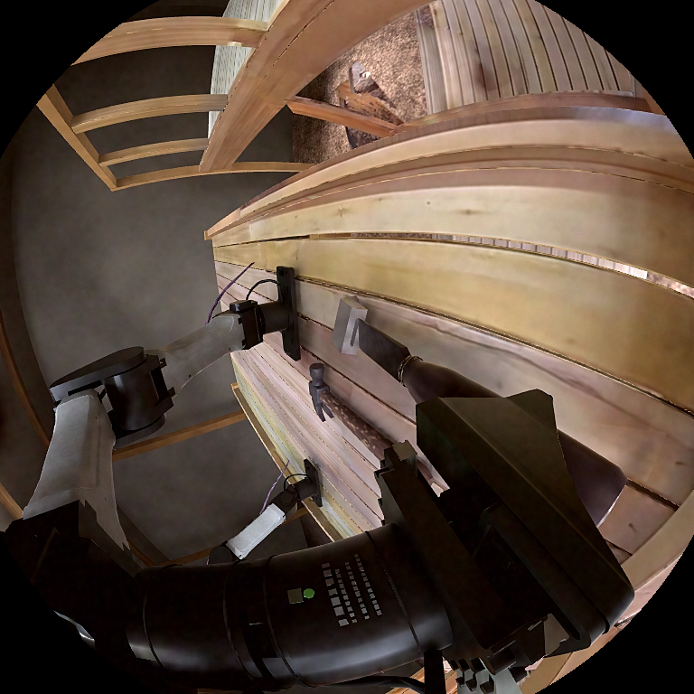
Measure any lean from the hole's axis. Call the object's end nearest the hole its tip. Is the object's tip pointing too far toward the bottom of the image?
Yes
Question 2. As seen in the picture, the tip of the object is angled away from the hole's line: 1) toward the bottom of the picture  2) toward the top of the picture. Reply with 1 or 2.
1
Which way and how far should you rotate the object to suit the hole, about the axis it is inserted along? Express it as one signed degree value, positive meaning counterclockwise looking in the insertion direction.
-15°
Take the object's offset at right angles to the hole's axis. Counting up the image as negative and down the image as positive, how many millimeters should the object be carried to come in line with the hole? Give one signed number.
+5.2 mm
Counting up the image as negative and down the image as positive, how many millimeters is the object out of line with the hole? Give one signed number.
-5.2 mm
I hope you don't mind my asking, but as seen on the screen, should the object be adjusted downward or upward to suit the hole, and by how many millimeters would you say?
Downward, 5.2 mm
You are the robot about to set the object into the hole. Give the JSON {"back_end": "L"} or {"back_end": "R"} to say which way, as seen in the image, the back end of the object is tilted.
{"back_end": "R"}
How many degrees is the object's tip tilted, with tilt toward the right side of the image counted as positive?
-2°
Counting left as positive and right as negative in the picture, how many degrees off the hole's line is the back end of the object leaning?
-2°
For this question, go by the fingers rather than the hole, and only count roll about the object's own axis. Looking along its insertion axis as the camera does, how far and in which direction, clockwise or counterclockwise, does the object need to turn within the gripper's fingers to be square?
It needs to turn 7° counterclockwise in the fingers.
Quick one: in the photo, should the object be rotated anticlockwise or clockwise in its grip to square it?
It should be rotated anticlockwise in its grip.
